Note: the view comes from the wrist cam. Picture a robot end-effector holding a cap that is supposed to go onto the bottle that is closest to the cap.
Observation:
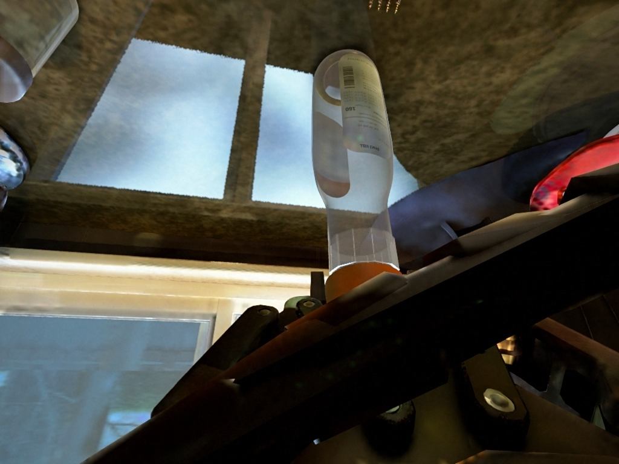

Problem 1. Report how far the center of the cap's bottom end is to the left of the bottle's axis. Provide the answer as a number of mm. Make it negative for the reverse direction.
0
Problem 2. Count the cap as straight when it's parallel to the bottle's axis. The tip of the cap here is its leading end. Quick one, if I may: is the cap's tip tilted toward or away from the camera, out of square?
Away
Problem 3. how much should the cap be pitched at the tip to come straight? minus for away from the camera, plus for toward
+9.9°
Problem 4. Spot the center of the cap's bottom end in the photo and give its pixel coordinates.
[363, 283]
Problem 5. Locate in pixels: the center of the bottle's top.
[363, 274]
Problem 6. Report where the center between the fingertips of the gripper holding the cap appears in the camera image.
[363, 284]
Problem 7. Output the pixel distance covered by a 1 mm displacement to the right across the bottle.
1.7
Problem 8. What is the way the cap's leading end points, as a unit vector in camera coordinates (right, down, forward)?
[0.00, -0.78, 0.63]
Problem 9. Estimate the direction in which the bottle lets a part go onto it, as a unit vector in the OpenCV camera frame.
[0.00, -0.88, 0.48]
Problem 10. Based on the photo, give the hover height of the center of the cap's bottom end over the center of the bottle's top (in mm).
6 mm
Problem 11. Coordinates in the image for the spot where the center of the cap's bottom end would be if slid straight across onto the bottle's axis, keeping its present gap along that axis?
[364, 283]
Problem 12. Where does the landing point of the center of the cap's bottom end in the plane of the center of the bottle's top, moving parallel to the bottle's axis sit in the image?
[362, 274]
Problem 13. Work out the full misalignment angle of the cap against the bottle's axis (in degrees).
10.1 deg
